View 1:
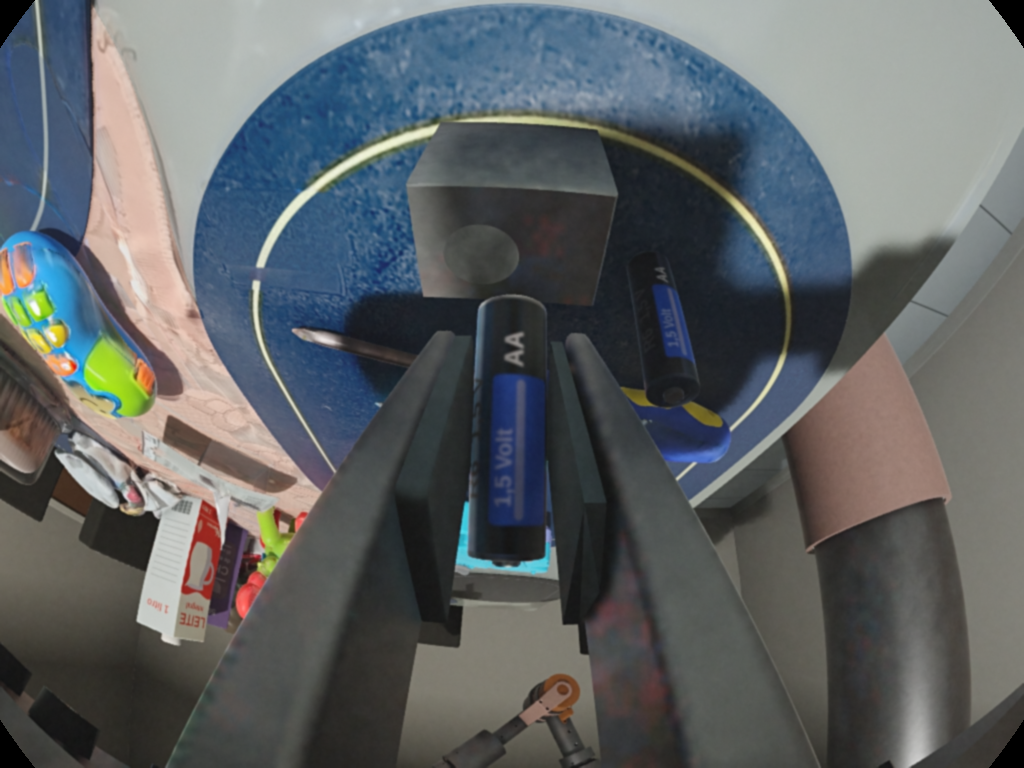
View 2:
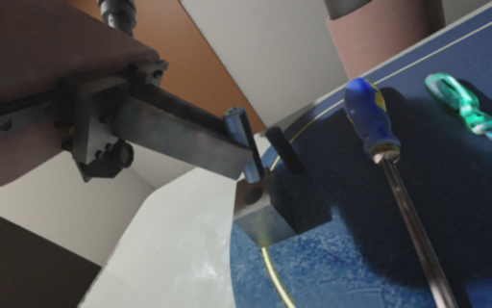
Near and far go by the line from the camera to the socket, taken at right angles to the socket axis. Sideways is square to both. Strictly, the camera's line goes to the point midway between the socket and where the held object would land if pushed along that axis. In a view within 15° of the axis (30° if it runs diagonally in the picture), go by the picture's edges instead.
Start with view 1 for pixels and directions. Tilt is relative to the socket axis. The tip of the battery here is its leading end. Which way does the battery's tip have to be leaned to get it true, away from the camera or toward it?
Away
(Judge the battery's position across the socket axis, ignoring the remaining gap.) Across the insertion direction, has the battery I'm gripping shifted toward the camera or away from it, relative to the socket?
It has shifted away from the camera.
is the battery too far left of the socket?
no
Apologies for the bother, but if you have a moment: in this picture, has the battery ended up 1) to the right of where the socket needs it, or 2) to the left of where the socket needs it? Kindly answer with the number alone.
1
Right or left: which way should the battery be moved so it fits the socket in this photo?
left
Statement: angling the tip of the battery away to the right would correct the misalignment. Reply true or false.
true
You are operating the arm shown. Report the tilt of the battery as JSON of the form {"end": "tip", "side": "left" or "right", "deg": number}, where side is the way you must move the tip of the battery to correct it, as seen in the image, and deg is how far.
{"end": "tip", "side": "right", "deg": 4}
